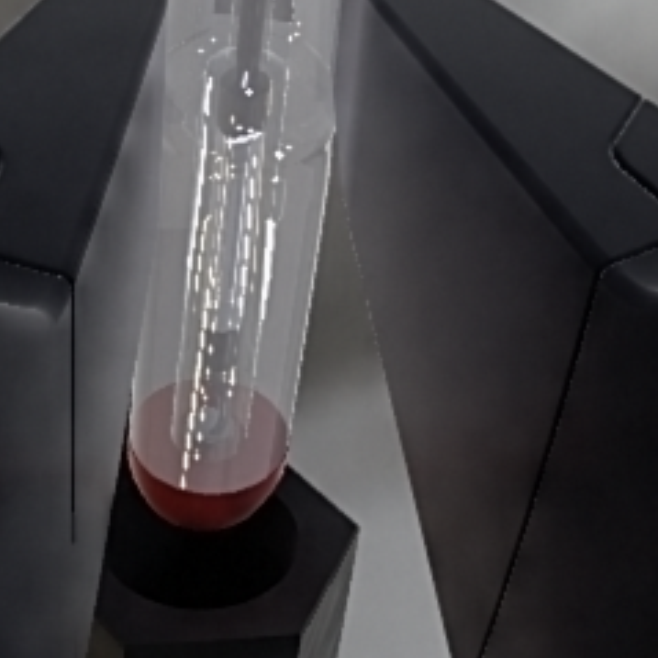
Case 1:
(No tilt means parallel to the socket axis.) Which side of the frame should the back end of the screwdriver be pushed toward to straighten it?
Left
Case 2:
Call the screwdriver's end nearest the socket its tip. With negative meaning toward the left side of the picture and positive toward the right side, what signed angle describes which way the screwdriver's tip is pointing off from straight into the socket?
-2°
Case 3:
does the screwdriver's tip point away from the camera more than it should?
yes
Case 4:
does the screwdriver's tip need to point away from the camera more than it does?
no
